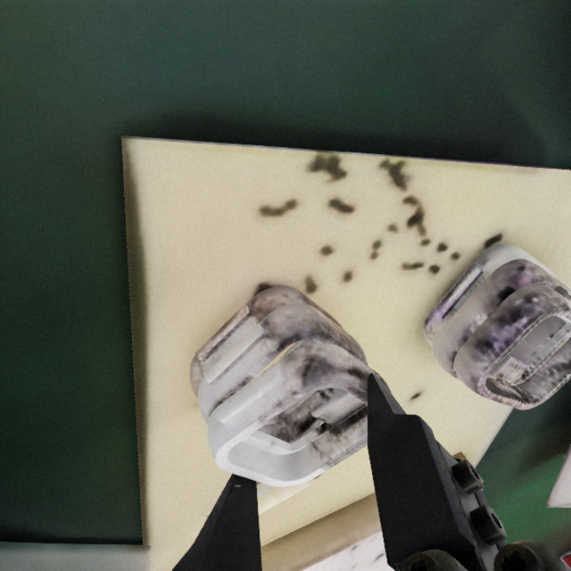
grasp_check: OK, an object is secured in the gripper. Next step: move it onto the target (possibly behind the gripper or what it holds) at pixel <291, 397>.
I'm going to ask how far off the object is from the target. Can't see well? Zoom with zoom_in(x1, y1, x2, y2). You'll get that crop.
zoom_in(80, 221, 430, 571)
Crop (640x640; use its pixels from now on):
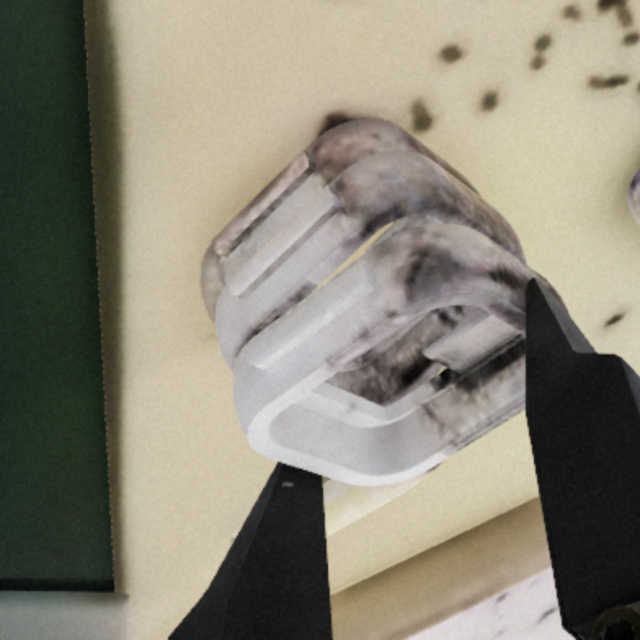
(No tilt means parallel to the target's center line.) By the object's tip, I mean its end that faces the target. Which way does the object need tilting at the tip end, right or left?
Left
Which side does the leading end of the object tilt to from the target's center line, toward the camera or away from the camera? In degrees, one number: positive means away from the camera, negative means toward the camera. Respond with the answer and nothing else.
-3
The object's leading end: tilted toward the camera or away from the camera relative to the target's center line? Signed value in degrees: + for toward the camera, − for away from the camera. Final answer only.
3
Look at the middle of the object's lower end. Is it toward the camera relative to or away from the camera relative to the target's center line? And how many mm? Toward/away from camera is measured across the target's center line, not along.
0 mm
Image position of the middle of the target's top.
(386, 321)
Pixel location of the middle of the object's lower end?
(399, 337)
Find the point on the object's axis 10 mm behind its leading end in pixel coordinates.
(414, 391)
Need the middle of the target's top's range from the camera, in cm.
14.1 cm
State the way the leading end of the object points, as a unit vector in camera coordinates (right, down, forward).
[-0.22, -0.63, 0.74]
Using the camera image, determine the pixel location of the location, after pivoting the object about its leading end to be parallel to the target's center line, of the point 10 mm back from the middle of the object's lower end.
(420, 386)
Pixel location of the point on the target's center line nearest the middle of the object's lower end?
(394, 338)
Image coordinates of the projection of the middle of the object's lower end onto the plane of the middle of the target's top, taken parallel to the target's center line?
(391, 320)
